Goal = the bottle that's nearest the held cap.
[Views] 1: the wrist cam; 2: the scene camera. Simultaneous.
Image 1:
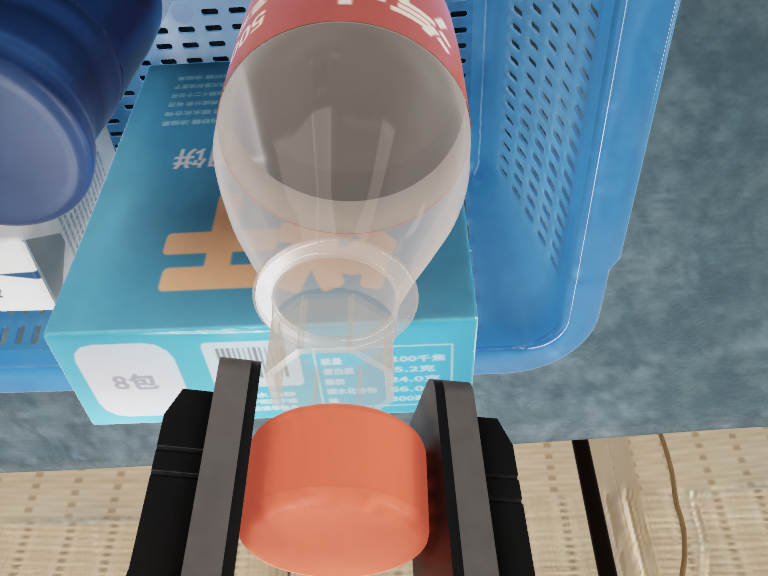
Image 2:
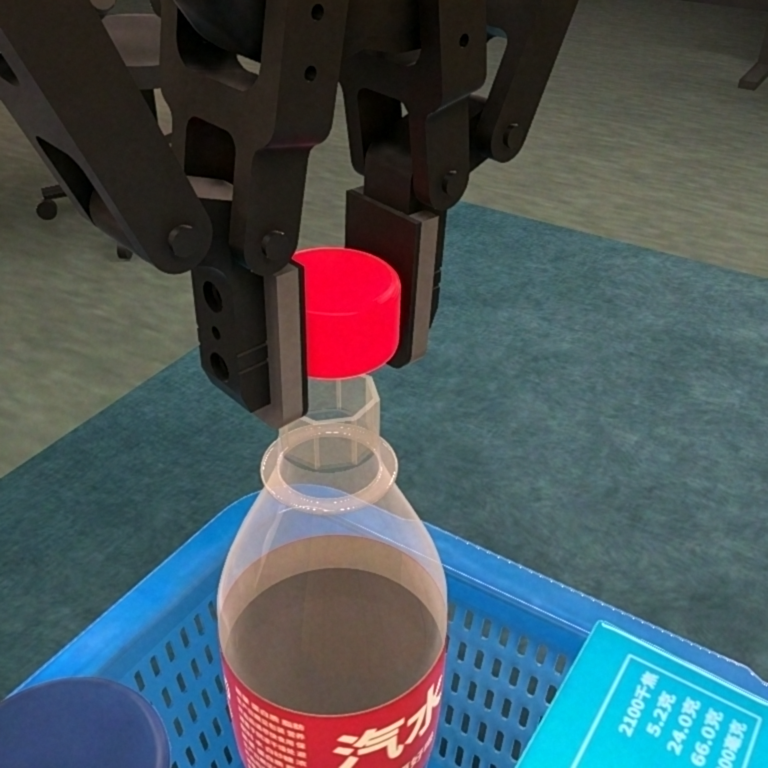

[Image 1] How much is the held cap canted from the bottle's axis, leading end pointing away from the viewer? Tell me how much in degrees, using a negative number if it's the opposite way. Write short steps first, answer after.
If it were straight, the held cap would be seen about 58° from end-on
It's seen about 59° from end-on
Its tail end leans 59 - 58 = 1° away from the viewer, so its leading end points toward the viewer
Answer: -1
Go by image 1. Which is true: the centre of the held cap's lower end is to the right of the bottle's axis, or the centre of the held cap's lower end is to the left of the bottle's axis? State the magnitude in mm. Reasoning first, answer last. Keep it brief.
Leading end at (338, 448), bottle at (330, 388)
Gap along the axis ≈ 12.4 mm
Pushed straight on, it lands at (340, 388)
Its miss has a component of 10.4 px to the right
Scale that way ≈ 5.59 px/mm
Offset = 10.4 / 5.59 = 1.9 mm
Answer: Right, 1.9 mm
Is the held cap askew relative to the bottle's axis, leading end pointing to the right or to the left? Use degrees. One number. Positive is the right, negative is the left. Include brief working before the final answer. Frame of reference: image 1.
Leading end at (338, 448)
10 mm back along its center line: (335, 503)
If it were straight, that would be at (335, 503)
The difference has a component of 0.2 px to the left
At about 6.31 px/mm, that's 0.2 / 6.31 = 0.0 mm
Its tail end leans asin(0.0 / 10) = 0° that way
Answer: 0
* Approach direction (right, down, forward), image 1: [0.00, -0.72, 0.69]
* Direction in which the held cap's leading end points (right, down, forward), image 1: [0.00, -0.73, 0.68]
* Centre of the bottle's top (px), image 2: (327, 393)
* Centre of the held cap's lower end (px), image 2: (331, 343)
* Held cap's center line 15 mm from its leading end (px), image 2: (330, 284)
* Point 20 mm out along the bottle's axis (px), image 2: (325, 317)
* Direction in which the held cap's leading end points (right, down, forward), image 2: [-0.02, 0.81, 0.59]
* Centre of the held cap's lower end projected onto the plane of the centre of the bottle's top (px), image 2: (332, 389)
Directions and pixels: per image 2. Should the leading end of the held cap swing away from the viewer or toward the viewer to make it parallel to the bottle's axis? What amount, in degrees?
Toward, 1°
